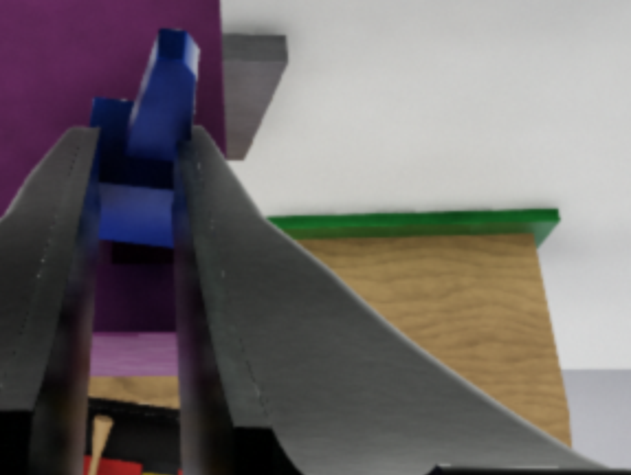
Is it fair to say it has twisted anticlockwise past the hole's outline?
No
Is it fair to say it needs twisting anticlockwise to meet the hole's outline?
Yes
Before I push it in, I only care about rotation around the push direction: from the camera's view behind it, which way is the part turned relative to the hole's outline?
Clockwise
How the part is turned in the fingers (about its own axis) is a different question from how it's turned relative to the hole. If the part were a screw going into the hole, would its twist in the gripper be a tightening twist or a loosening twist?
It would be a tightening twist of 6 degrees.
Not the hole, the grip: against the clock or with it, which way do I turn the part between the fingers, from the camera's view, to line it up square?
against
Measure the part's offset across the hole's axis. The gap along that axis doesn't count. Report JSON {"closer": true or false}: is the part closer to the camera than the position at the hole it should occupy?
{"closer": false}
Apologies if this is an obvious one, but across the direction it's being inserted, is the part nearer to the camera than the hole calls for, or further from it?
further
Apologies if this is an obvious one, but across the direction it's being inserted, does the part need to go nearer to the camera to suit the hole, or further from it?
nearer
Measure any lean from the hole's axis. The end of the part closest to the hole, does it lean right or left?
It leans left.
